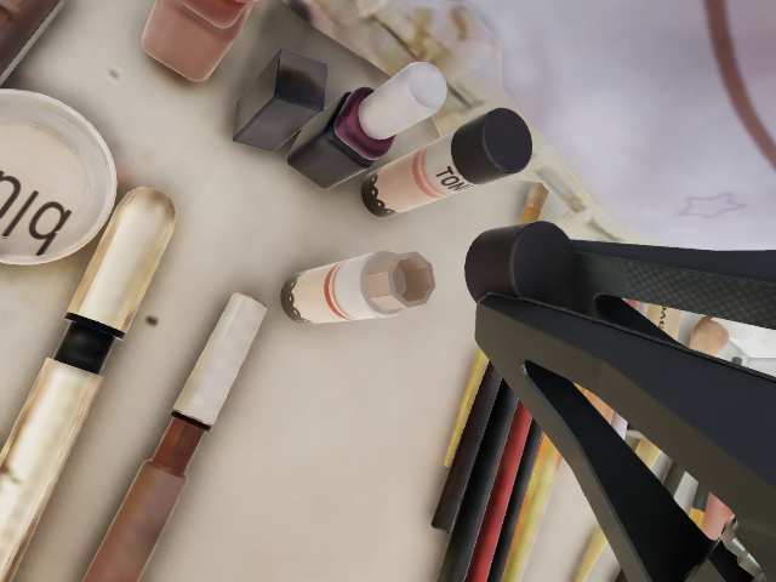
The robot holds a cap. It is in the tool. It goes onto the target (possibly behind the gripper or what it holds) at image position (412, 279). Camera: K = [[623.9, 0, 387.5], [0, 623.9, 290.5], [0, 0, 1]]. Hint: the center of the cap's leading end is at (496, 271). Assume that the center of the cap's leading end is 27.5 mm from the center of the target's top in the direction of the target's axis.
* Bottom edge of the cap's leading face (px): (502, 313)
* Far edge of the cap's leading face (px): (528, 265)
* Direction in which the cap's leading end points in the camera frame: [-0.50, 0.02, 0.87]
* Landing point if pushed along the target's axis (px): (429, 282)

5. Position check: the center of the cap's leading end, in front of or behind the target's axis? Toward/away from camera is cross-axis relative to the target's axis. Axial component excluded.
Behind

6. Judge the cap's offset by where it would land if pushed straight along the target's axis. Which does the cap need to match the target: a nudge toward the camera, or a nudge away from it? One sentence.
It needs a nudge toward the camera.
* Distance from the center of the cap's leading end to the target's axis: 5.5 mm
